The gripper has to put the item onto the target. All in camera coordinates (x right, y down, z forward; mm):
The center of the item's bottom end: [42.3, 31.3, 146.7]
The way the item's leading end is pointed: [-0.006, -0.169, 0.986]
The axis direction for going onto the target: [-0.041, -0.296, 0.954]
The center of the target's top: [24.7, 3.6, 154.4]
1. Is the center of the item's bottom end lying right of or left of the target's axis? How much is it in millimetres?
17 mm right

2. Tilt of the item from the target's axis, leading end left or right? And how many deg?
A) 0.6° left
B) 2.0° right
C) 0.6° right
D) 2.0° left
B

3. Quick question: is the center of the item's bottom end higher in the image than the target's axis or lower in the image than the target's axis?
lower

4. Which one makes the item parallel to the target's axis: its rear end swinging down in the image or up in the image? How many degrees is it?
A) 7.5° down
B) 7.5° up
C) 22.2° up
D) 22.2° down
A
